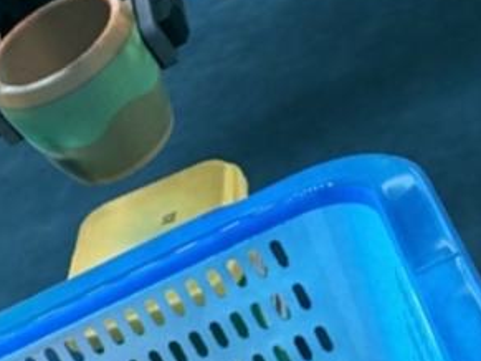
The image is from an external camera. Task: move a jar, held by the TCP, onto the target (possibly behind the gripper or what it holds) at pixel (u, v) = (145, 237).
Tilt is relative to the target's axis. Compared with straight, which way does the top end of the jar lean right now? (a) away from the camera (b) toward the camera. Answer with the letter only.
b
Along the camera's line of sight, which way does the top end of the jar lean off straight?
Toward the camera
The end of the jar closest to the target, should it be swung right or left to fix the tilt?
It should be swung left.
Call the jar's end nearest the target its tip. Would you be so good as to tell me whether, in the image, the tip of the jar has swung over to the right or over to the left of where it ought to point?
It has swung 3° over to the right.
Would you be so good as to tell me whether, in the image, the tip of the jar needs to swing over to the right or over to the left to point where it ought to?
It needs to swing 3° over to the left.
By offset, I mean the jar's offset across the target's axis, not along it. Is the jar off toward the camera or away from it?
away
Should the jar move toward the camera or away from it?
toward
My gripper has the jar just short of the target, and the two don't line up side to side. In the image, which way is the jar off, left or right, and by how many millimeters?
Right, 11 mm
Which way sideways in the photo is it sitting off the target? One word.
right
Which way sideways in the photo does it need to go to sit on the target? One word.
left
